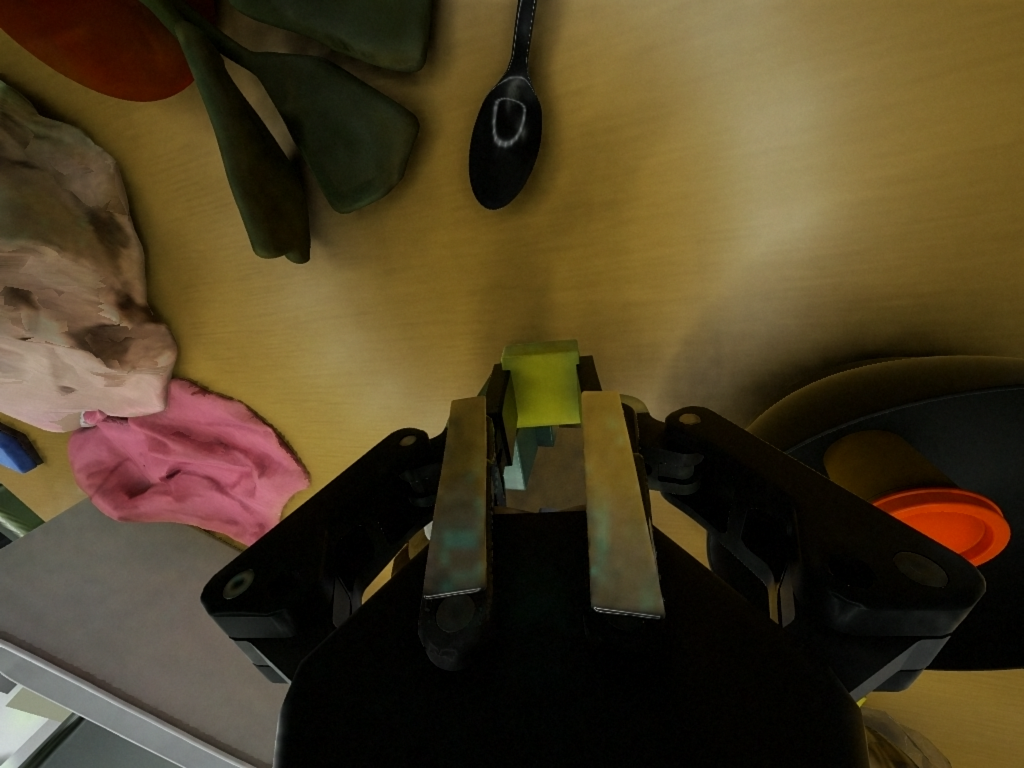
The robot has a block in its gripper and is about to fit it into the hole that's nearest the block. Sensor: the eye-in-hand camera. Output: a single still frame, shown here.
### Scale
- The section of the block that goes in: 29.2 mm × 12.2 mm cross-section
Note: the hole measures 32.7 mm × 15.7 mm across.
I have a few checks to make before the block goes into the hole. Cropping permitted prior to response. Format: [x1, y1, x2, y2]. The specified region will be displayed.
[450, 320, 720, 590]
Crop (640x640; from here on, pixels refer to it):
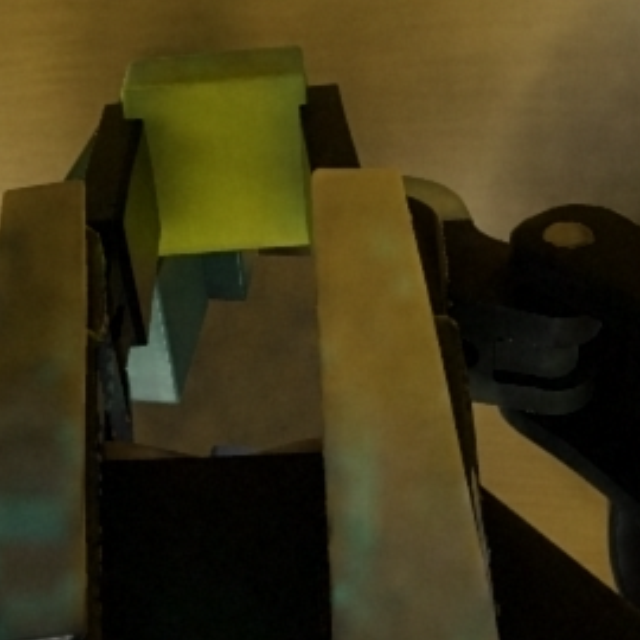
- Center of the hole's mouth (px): (281, 480)
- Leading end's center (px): (231, 234)
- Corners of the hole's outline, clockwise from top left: (213, 442), (365, 459), (359, 523), (196, 502)
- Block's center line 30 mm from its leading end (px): (213, 80)
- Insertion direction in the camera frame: [0.16, 0.86, 0.48]
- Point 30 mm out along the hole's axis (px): (268, 372)
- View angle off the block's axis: 55.6 degrees
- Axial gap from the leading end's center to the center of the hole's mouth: 60.7 mm
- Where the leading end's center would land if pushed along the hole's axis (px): (264, 470)
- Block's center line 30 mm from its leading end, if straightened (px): (210, 82)
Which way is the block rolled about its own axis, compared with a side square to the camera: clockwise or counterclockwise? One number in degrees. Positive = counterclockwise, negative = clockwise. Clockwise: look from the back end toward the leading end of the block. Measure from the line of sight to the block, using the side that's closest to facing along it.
-4.4
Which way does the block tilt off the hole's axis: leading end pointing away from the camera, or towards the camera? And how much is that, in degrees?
Towards, 0.6 degrees
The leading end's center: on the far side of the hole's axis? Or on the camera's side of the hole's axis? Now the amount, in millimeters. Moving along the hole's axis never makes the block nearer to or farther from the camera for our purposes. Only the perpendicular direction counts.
Far side, 2.9 mm
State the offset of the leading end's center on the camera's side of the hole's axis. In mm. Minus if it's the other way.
-2.9
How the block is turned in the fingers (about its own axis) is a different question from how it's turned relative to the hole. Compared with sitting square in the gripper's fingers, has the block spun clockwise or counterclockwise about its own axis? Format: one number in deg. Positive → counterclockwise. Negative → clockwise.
-1.2
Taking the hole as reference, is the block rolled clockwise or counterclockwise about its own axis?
Counterclockwise
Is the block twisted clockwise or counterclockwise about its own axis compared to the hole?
Counterclockwise
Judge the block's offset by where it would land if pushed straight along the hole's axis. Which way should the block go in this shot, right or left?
It should go right.
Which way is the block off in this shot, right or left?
It's off to the left.
